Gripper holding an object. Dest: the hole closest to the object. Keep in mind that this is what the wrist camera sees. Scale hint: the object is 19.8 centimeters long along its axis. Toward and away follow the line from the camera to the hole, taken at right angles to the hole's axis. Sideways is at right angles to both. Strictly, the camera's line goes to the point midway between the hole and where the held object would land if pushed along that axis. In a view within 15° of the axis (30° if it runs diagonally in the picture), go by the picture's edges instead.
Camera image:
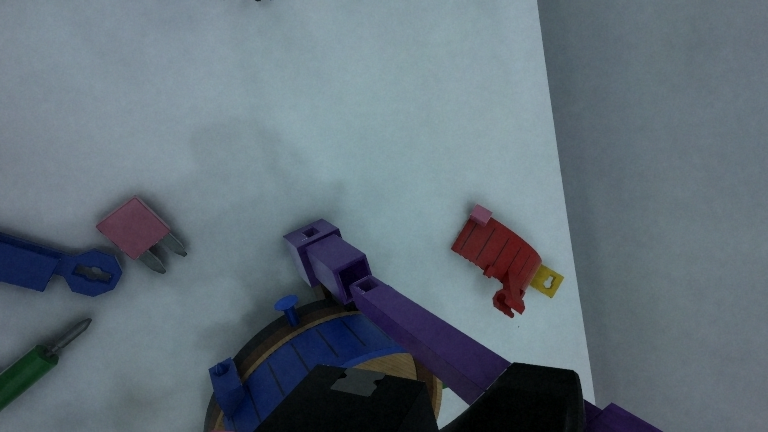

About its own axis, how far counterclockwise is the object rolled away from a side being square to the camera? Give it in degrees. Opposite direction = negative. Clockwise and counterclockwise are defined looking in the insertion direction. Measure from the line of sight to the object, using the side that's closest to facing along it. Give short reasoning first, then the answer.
Across its leading end, its midline runs from (351, 292) to (368, 284)
Square to the camera, that would run from (354, 296) to (366, 280)
So it's rolled about 30° clockwise
=> -30
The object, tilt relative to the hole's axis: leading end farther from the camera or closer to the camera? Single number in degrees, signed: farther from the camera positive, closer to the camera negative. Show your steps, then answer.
If it were straight, the object would be seen about 35° from end-on
It's seen about 29° from end-on
Its back end leans 35 - 29 = 6° closer to the camera, so its leading end points farther from the camera
=> 6
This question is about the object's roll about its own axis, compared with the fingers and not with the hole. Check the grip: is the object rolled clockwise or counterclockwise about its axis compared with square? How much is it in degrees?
Counterclockwise, 1°
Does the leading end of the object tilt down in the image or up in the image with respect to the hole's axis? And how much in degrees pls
Down, 1°
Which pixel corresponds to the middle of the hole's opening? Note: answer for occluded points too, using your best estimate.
(355, 279)
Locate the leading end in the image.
(360, 288)
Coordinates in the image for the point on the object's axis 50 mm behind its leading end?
(396, 315)
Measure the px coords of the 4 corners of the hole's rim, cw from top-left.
(337, 272), (363, 258), (372, 286), (346, 300)
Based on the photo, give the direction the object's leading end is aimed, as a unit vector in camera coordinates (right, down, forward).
[-0.44, -0.13, 0.89]
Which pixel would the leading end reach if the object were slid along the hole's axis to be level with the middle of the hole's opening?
(353, 282)
